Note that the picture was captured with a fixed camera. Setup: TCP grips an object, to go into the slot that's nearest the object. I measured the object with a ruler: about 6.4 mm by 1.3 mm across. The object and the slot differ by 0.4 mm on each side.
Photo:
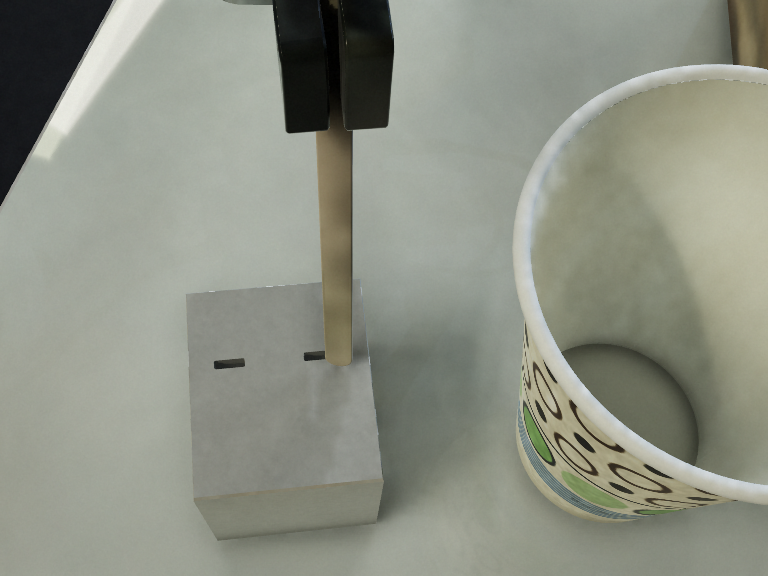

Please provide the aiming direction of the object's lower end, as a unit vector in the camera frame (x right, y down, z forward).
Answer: [-0.03, 0.57, 0.82]
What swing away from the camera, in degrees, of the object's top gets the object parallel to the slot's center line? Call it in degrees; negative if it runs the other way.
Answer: -11
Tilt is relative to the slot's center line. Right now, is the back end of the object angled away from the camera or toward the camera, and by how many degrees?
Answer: Away from the camera, 11 degrees
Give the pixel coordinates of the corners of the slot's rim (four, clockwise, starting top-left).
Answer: (303, 352), (333, 349), (334, 358), (304, 361)
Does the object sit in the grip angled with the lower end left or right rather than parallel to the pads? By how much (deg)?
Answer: 0 deg
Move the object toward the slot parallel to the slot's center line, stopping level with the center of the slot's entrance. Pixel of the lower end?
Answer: (338, 364)
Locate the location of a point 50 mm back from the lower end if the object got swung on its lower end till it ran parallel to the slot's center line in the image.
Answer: (339, 274)
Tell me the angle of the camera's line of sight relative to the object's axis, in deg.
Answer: 31 deg
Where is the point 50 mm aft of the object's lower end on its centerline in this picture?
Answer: (336, 233)
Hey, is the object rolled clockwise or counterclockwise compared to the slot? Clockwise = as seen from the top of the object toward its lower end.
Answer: Clockwise
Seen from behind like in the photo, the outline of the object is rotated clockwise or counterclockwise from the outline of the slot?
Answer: clockwise
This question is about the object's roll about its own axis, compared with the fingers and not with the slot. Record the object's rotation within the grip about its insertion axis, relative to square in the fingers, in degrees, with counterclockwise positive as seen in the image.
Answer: -15°
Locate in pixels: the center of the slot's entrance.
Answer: (318, 355)
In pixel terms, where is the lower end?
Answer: (338, 364)
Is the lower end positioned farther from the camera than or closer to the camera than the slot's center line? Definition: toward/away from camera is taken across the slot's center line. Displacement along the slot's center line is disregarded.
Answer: Closer
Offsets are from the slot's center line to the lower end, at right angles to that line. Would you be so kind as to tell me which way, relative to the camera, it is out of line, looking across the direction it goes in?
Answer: Toward the camera
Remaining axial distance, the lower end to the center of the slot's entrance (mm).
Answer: 1 mm
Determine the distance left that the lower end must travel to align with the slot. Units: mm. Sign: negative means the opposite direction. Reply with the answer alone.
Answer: 5
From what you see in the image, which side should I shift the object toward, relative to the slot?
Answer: The left
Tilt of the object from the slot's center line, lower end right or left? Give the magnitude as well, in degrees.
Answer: 0 deg
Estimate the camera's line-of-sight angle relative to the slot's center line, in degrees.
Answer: 20 deg
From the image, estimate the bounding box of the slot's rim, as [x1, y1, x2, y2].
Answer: [303, 349, 334, 361]
